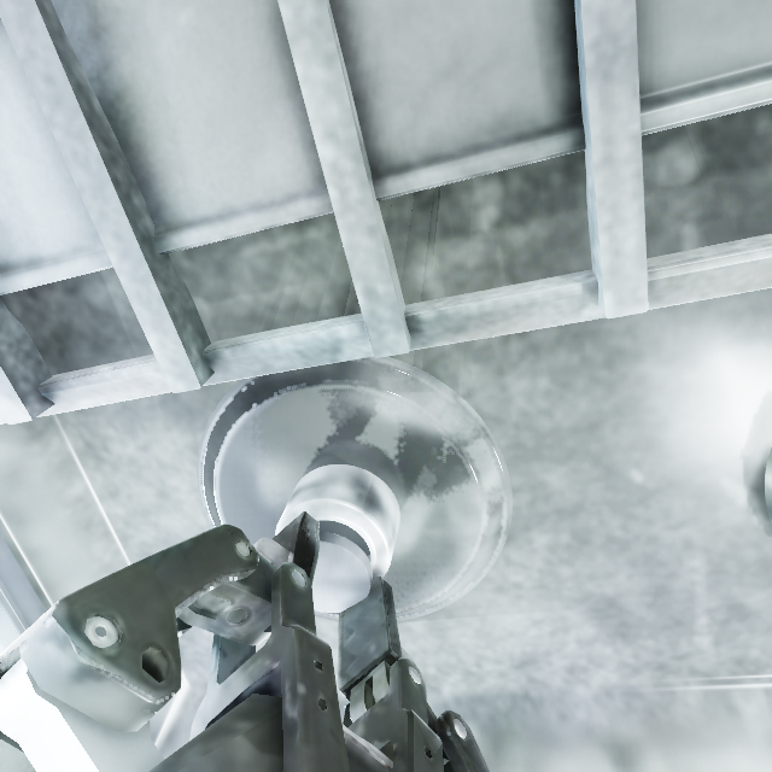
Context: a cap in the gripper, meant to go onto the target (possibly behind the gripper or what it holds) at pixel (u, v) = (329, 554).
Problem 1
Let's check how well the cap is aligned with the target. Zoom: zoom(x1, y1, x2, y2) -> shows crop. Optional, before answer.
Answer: zoom(280, 490, 430, 640)
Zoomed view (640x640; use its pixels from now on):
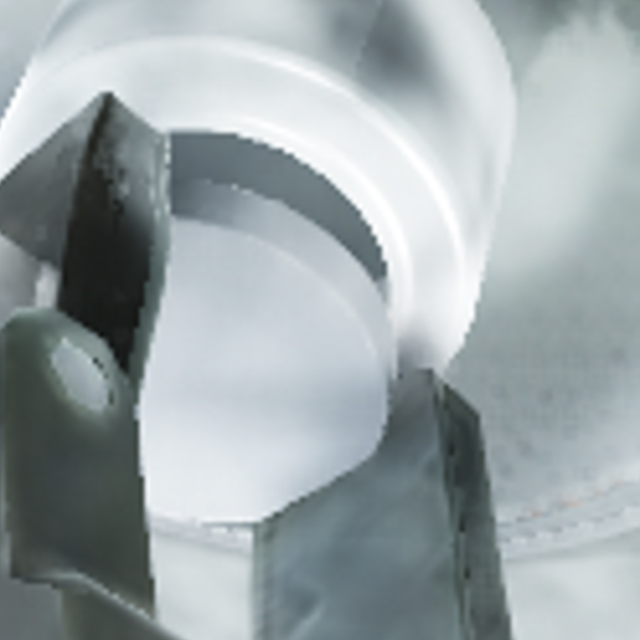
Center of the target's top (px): (213, 274)
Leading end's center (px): (200, 327)
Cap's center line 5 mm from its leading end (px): (185, 371)
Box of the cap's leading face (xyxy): [5, 170, 397, 472]
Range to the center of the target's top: 19.8 cm
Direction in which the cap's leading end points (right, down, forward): [0.14, -0.43, 0.89]
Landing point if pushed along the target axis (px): (206, 309)
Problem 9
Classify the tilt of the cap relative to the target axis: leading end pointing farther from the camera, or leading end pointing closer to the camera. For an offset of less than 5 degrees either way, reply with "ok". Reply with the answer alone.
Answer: ok
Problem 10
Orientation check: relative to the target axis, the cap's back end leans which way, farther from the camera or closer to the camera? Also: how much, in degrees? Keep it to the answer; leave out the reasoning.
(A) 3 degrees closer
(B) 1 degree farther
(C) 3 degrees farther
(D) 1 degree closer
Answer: C
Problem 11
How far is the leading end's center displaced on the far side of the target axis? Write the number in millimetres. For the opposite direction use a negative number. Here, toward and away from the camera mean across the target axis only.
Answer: +4.0
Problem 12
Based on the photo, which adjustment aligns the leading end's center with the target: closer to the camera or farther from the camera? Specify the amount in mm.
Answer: Closer, 4.0 mm
